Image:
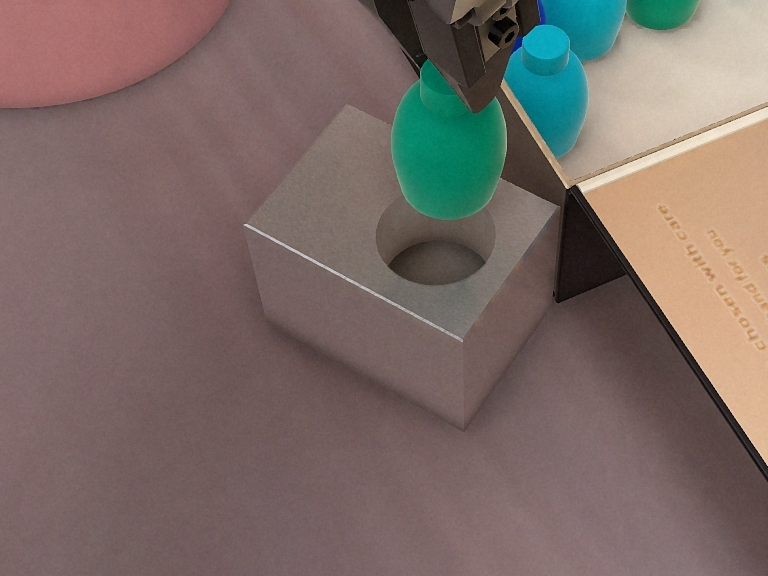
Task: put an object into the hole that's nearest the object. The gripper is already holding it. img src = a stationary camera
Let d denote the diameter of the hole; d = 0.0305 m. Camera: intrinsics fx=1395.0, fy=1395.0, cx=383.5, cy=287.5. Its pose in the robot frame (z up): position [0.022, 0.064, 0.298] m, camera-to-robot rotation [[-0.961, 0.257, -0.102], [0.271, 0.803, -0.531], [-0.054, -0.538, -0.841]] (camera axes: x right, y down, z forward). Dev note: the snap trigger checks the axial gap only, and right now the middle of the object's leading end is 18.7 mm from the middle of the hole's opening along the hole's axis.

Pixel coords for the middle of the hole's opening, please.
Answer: (435, 234)
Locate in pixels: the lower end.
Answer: (448, 183)
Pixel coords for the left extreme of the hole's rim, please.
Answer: (375, 236)
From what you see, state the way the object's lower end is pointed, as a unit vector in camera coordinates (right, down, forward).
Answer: [0.03, 0.53, 0.85]
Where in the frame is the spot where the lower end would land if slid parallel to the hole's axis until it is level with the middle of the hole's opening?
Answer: (449, 227)
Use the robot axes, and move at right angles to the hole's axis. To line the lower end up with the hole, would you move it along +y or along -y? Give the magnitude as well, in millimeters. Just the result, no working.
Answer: 1 mm +y
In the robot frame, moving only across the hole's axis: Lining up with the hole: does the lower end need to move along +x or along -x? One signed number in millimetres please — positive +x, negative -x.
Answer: 4
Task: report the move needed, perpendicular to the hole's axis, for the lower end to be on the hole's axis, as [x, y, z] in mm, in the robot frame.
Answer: [4.0, 1.1, 0.0]
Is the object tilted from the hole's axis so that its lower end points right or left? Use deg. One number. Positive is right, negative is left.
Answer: -1
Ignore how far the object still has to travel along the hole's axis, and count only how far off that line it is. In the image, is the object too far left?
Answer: No
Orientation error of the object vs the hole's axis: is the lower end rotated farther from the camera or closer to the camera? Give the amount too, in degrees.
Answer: 0°
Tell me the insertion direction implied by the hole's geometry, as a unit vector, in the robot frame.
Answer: [0.00, 0.00, -1.00]
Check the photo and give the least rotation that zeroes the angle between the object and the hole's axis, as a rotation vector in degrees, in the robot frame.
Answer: [1, 1, 0]
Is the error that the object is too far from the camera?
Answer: Yes
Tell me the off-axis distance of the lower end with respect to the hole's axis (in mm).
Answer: 4
